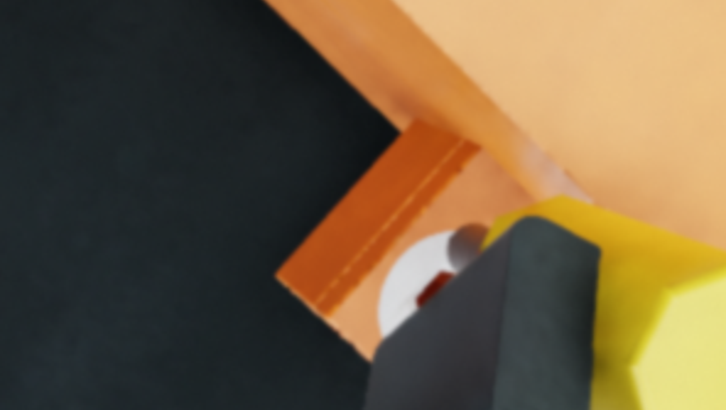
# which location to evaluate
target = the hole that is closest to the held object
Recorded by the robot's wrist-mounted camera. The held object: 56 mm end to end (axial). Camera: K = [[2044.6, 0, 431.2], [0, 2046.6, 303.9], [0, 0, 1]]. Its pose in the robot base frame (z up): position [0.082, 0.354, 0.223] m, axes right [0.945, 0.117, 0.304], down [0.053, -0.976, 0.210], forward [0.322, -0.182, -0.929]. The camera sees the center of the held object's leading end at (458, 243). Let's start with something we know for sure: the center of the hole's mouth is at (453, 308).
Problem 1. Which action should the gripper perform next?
Shift the held object 1.8 mm right and 7.7 mm down in the image. Then guide it straight in.
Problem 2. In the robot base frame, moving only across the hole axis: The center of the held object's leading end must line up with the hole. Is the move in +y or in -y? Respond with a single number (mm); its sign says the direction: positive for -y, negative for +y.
+7.4
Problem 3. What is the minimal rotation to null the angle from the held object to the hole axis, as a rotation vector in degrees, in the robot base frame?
[2, 0, 0]
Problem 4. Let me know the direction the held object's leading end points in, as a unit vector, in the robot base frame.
[-0.01, -0.03, -1.00]
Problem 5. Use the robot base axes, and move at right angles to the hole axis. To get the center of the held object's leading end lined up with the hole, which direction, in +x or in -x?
+x
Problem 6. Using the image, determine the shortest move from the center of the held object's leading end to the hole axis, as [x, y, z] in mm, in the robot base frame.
[2.8, -7.4, 0.0]
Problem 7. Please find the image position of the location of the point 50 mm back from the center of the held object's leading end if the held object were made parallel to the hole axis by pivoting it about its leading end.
(688, 375)
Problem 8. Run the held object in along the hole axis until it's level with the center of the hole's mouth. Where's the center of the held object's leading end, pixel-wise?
(435, 230)
